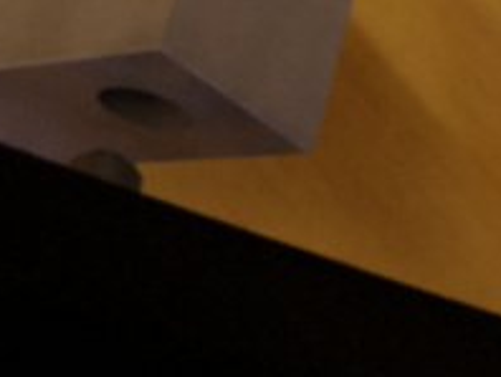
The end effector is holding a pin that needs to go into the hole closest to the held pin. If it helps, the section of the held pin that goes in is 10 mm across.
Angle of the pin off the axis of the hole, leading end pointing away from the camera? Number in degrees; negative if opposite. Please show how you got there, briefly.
If it were straight, the pin would be seen about 72° from end-on
It's seen about 57° from end-on
Its rear end leans 72 - 57 = 15° nearer to the camera, so its leading end points further from the camera
=> +15
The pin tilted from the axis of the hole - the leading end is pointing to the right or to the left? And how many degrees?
Left, 3 degrees
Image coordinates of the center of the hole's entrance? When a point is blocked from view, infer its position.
[145, 109]
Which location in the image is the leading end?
[106, 166]
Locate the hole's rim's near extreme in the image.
[151, 93]
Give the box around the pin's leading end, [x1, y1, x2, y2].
[68, 142, 145, 188]
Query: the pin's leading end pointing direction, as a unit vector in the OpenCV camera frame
[0.22, -0.77, 0.60]
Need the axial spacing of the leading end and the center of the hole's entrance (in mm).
8.0 mm
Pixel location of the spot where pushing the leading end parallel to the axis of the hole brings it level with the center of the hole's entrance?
[124, 110]
